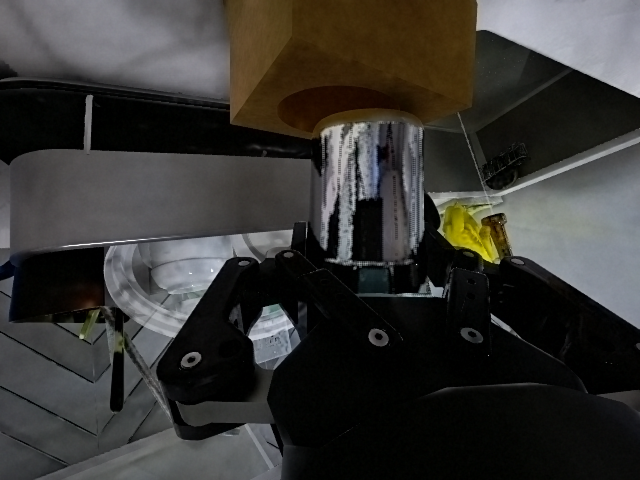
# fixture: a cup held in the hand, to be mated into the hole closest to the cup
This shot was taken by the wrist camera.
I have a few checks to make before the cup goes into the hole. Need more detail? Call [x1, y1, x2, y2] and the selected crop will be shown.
[170, 0, 530, 360]
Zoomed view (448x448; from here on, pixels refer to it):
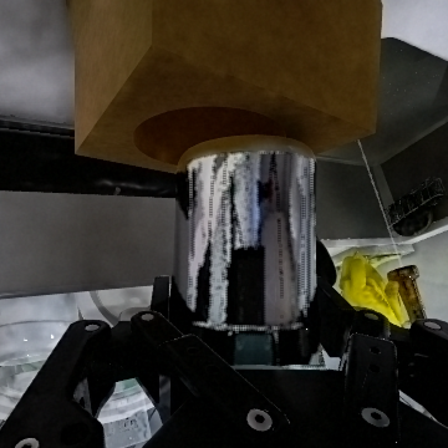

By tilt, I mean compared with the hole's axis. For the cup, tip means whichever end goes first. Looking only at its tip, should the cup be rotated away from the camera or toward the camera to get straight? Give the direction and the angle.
Away from the camera, 4°

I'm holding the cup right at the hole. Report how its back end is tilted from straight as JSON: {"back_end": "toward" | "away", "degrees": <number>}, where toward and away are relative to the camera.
{"back_end": "away", "degrees": 4}

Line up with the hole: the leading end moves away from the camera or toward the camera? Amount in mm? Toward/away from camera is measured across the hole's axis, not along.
Away, 0.6 mm

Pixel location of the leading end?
(244, 154)

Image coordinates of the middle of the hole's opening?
(208, 144)

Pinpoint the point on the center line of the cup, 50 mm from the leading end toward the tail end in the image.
(241, 271)

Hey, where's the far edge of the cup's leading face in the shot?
(241, 169)

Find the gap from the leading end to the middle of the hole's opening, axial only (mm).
4.8 mm

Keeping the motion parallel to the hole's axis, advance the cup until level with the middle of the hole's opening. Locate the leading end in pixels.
(244, 142)

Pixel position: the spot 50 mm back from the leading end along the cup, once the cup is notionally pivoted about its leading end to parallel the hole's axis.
(240, 271)
